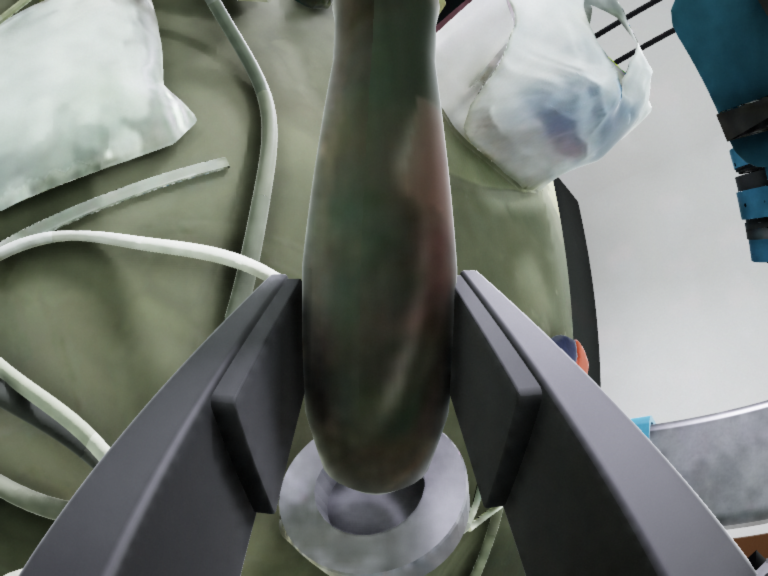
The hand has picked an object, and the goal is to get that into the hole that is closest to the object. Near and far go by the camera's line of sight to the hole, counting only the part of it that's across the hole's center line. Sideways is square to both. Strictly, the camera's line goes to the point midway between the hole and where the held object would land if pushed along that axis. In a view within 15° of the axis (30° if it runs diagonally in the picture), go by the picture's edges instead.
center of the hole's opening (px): (367,484)
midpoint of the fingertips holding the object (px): (374,324)
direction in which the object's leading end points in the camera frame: [-0.03, 0.99, 0.14]
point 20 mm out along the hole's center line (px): (345,440)
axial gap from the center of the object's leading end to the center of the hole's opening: 3 mm
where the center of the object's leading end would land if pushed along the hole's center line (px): (377,484)
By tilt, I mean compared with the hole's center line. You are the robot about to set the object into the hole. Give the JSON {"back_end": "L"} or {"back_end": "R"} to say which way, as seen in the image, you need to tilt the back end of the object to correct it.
{"back_end": "L"}
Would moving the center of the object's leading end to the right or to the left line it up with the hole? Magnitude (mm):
2 mm left
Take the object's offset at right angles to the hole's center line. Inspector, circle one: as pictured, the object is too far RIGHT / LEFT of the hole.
Right
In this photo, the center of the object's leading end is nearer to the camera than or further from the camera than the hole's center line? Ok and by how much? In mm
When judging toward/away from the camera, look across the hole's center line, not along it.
1 mm nearer
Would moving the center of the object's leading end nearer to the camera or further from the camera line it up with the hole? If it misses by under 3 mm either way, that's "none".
none
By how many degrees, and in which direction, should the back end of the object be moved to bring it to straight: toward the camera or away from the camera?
13°, toward the camera
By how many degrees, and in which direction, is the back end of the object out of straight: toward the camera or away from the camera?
13°, away from the camera
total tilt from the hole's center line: 24°
